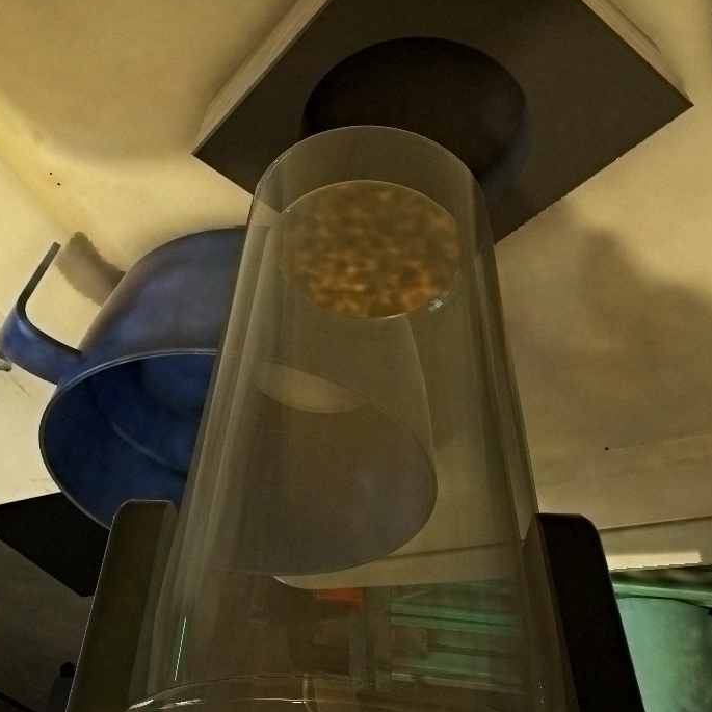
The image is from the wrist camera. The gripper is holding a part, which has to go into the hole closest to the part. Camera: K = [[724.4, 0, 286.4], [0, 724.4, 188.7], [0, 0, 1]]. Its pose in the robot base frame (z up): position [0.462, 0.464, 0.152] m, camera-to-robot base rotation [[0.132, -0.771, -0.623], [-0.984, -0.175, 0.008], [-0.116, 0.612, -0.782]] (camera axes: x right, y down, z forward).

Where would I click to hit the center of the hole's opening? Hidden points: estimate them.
(413, 141)

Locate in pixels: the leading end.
(367, 218)

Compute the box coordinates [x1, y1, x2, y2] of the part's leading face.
[253, 121, 485, 297]

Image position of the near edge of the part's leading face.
(365, 120)

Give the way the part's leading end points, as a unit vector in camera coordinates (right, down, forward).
[0.11, -0.61, 0.78]

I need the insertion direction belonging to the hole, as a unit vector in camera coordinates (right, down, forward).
[0.12, -0.61, 0.78]

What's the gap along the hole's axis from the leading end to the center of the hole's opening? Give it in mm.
17.1 mm

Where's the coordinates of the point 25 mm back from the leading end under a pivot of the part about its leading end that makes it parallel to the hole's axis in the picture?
(362, 313)

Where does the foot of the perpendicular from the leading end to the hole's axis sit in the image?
(415, 192)

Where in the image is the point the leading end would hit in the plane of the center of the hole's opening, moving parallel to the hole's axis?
(369, 166)

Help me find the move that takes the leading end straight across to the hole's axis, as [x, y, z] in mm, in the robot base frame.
[8.2, -7.5, 0.0]

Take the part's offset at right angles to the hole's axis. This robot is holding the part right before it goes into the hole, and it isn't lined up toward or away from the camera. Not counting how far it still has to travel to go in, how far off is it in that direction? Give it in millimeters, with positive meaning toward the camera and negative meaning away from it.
-6.4 mm

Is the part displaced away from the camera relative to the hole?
Yes

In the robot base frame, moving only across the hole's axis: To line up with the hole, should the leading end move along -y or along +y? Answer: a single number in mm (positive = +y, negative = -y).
-7.5

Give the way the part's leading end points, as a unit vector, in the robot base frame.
[0.00, 0.01, -1.00]

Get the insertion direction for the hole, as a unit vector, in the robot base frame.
[0.00, 0.00, -1.00]

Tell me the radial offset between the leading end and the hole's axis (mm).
11.1
